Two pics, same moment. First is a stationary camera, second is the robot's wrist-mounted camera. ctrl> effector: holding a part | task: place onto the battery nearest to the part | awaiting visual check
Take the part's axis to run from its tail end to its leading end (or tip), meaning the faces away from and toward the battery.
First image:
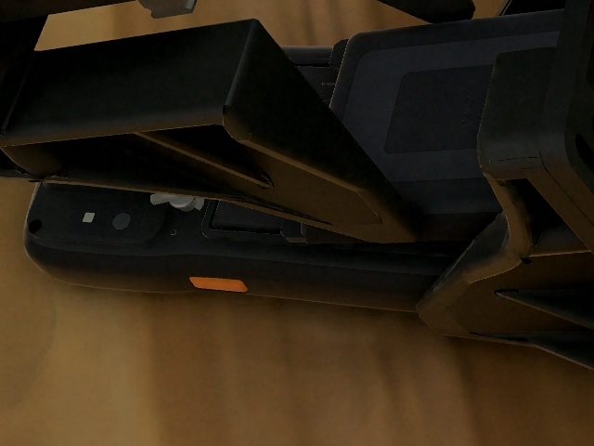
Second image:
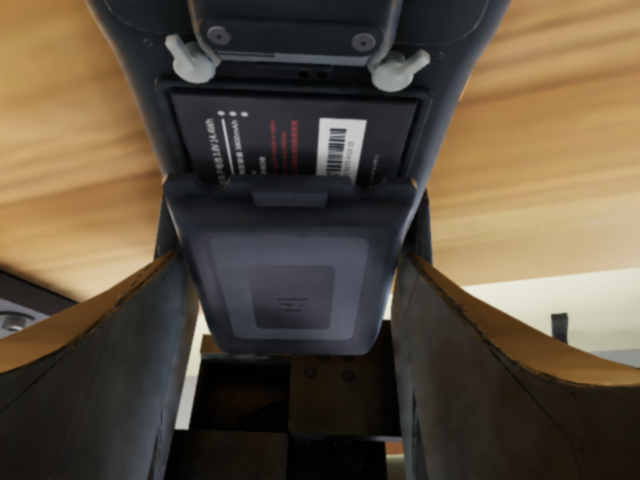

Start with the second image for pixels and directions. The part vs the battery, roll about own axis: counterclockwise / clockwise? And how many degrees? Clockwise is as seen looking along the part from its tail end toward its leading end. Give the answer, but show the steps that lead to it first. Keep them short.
Across its leading end, its midline runs from (192, 273) to (392, 275)
Matched to the battery, that would run from (192, 271) to (392, 277)
So it's rolled about 1° counterclockwise
=> 1° counterclockwise
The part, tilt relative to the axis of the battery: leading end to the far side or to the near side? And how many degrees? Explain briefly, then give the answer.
Leading end at (293, 274)
10 mm back along its center line: (292, 304)
If it were straight, that would be at (291, 306)
The difference has a component of 1.8 px to the near side
At about 1.09 px/mm, that's 1.8 / 1.09 = 1.7 mm
Its tail end leans asin(1.7 / 10) = 10° that way, so its leading end points to the far side
=> 10° to the far side
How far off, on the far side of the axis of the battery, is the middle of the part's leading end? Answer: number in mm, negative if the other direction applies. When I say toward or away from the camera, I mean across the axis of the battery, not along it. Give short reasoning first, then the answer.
The second image: leading end at (293, 274), battery at (295, 194)
The first image: leading end at (482, 128), battery at (371, 146)
Let g be the gap along the axis, d the offset away from the second image's camera, and s the offset to the right in the second image
s ≈ 0.3 mm
In the second image it looks 23.9 mm out along the axis: 0.87 g + 0.5 d = 23.9
In the first image it looks 25.0 mm across the axis (right is positive): 0.82 d + 0.57 s = 25.0
Solving: g = 10.1 mm, d = 30.3 mm
=> 30.3
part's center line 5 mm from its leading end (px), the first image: (474, 116)
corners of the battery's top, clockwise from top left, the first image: (262, 60), (536, 69), (497, 246), (208, 221)
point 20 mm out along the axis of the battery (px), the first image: (349, 98)
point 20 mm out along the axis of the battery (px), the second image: (292, 266)
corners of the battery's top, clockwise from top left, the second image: (169, 95), (422, 107), (372, 254), (215, 249)
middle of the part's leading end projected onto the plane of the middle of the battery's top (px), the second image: (294, 243)
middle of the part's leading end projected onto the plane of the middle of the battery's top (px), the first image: (490, 153)
